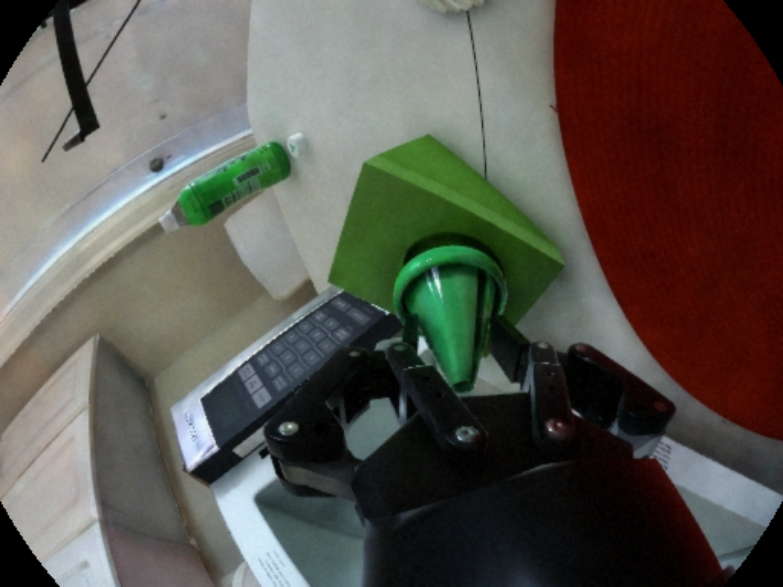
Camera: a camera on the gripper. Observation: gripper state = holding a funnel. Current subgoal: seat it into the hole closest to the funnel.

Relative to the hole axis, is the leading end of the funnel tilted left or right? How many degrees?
Left, 14°
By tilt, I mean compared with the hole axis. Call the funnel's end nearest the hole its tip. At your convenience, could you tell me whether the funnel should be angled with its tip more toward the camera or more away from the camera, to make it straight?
Away
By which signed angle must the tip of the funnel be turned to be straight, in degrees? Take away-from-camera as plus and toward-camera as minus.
+2°
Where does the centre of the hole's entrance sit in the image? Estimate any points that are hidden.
(451, 282)
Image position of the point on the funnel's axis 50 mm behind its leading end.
(458, 356)
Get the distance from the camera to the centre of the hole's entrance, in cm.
20.0 cm
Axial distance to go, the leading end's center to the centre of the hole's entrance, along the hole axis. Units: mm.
10.4 mm
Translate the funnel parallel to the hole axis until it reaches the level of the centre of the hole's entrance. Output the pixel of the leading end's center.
(451, 284)
